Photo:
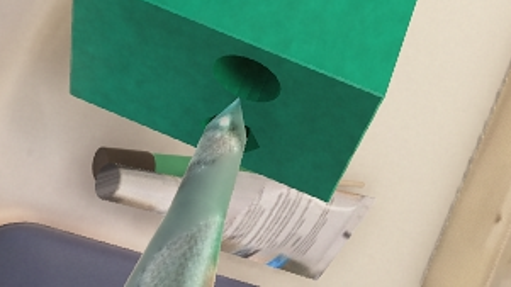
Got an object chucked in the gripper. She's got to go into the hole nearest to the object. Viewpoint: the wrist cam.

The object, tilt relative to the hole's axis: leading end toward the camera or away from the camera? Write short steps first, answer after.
Leading end at (239, 97)
30 mm back along its center line: (191, 231)
If it were straight, that would be at (178, 232)
The difference has a component of 5.0 px toward the camera
At about 2.39 px/mm, that's 5.0 / 2.39 = 2.1 mm
Its rear end leans asin(2.1 / 30) = 4° that way, so its leading end points away from the camera
So: away
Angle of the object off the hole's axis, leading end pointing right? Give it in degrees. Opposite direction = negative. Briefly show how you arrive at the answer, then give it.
Leading end at (239, 97)
30 mm back along its center line: (191, 231)
If it were straight, that would be at (178, 232)
The difference has a component of 11.8 px right
At about 5.8 px/mm, that's 11.8 / 5.8 = 2.0 mm
Its rear end leans asin(2.0 / 30) = 4° that way, so its leading end points left
So: -4
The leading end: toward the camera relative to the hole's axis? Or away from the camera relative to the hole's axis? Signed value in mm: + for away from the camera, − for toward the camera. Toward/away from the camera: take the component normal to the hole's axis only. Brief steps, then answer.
Leading end at (239, 97), hole at (246, 79)
Gap along the axis ≈ 7.9 mm
Pushed straight in, it lands at (253, 66)
Its miss has a component of 14.9 px toward the camera
Scale that way ≈ 2.76 px/mm
Offset = 14.9 / 2.76 = 5.4 mm
So: -5.4
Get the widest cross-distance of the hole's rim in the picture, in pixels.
73 px
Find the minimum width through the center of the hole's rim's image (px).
40 px
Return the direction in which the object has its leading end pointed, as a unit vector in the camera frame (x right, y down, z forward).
[0.26, -0.69, 0.68]
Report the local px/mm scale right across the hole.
4.9
